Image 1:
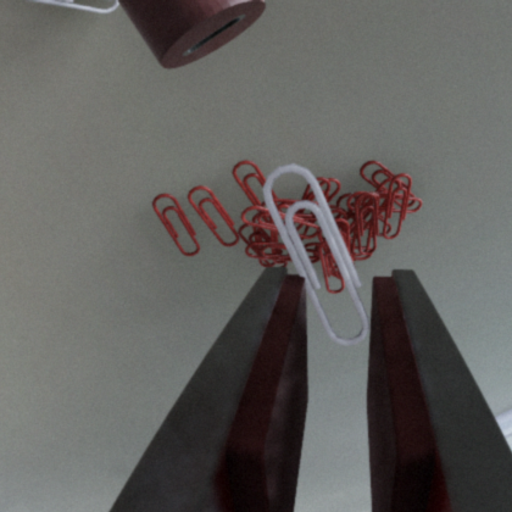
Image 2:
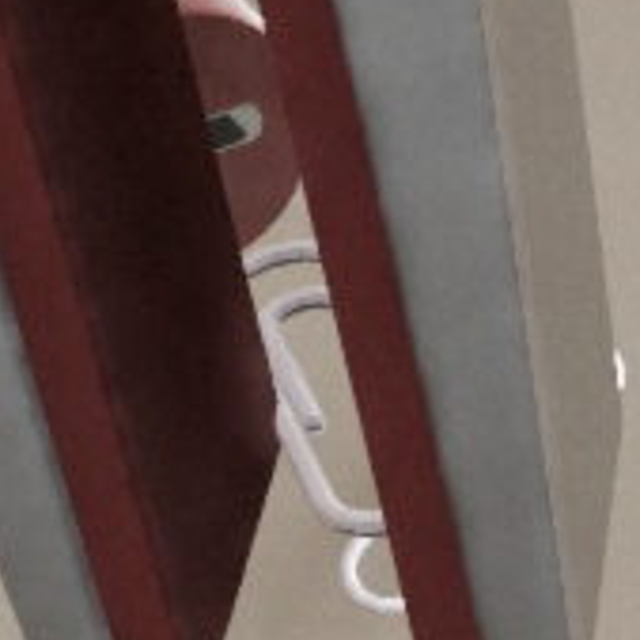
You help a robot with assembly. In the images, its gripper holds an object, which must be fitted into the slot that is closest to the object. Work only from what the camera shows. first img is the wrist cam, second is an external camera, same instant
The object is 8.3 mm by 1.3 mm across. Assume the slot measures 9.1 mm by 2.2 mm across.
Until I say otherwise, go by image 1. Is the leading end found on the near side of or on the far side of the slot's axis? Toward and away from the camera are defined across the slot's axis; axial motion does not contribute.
near side

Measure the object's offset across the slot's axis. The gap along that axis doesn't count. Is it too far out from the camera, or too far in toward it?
Too far in toward the camera, 3 mm.
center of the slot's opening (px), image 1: (213, 34)
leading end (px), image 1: (279, 166)
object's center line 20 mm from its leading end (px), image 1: (334, 287)
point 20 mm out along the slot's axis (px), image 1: (283, 143)
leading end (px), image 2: (269, 251)
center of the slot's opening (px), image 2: (181, 146)
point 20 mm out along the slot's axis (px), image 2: (296, 274)
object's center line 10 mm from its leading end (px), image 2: (313, 332)
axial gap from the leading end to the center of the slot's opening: 23 mm
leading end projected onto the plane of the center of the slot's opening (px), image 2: (141, 109)
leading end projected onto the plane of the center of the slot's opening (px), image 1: (196, 38)

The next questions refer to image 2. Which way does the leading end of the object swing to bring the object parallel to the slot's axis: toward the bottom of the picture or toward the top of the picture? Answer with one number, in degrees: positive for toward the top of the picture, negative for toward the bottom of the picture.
-1

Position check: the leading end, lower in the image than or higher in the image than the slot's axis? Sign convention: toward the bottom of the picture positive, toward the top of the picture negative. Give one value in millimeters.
-3

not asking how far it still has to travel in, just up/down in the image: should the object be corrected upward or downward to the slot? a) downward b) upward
a
